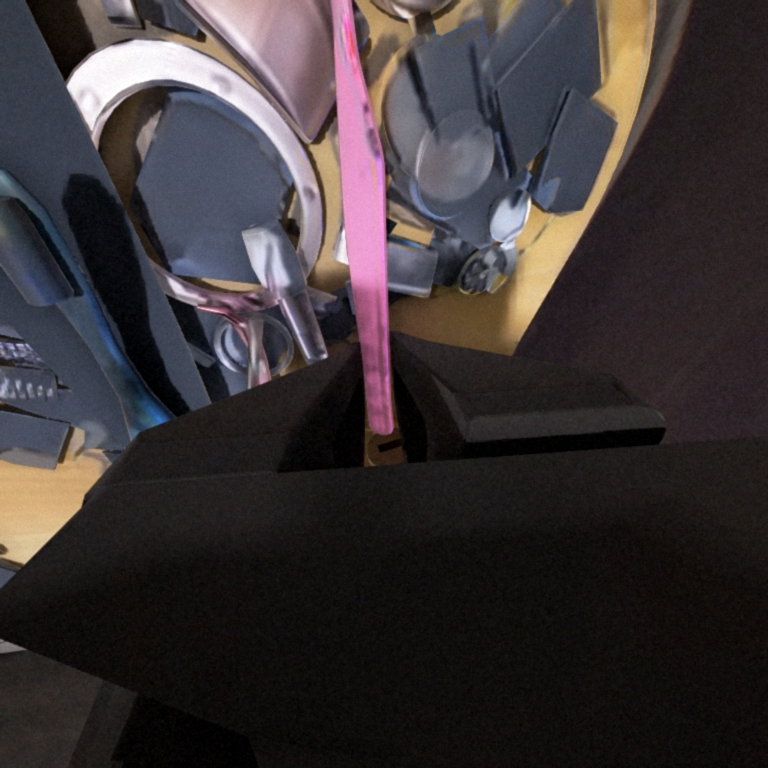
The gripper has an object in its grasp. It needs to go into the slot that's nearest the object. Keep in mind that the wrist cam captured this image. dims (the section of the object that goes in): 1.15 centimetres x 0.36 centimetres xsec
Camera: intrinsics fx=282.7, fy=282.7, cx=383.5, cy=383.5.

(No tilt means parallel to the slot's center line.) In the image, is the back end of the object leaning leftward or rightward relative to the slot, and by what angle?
Rightward, 11°

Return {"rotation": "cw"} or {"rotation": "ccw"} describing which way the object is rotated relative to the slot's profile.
{"rotation": "cw"}

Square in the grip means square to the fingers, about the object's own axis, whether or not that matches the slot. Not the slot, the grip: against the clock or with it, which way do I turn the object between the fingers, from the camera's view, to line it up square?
against

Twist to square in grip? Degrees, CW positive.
-25°

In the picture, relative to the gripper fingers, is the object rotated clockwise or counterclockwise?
It's rotated clockwise.

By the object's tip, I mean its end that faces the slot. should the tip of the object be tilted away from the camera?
no

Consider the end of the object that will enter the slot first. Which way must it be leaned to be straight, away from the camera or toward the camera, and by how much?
Toward the camera, 4°

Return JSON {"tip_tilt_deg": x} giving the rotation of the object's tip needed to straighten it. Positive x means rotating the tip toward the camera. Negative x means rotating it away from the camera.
{"tip_tilt_deg": 4}

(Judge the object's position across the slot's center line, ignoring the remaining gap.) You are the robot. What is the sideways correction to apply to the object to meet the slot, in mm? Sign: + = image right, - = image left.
+2 mm

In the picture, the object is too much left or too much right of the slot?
Too much left

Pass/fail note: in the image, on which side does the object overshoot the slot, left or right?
Left
